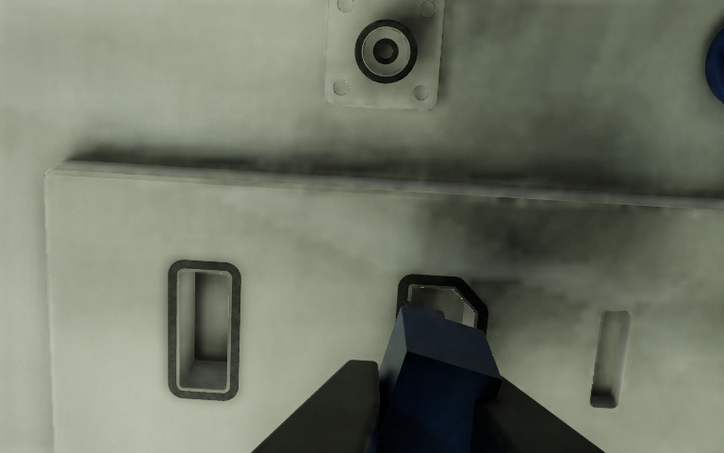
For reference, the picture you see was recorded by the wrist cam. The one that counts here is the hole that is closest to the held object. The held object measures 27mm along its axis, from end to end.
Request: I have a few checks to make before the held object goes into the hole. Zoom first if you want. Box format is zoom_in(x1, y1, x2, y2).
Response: zoom_in(280, 143, 590, 453)
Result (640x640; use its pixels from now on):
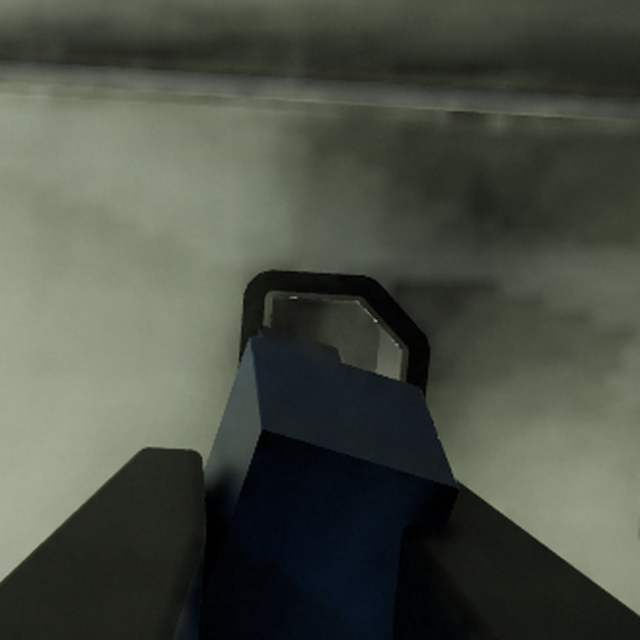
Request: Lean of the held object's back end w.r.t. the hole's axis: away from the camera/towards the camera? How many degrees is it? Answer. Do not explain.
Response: Towards, 1°
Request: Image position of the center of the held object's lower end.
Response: (277, 441)
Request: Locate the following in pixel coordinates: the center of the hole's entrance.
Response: (327, 418)
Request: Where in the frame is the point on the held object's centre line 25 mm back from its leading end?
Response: (302, 603)
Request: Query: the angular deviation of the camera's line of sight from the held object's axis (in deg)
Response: 23°
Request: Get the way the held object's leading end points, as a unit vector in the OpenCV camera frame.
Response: [0.00, -0.23, 0.97]
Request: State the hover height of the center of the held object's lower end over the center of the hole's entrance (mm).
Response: 2.4 mm
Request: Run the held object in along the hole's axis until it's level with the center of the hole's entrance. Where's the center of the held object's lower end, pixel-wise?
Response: (275, 429)
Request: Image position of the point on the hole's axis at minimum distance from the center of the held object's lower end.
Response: (330, 430)
